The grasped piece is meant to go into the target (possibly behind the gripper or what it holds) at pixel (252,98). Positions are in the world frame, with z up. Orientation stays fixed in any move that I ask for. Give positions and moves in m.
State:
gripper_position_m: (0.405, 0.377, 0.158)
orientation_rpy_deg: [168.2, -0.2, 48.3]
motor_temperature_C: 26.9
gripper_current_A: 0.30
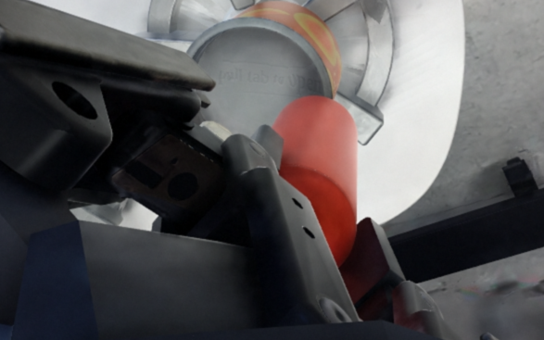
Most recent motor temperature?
26.9 C
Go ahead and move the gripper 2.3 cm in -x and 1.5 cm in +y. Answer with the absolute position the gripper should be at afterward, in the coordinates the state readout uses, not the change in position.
(0.382, 0.392, 0.158)
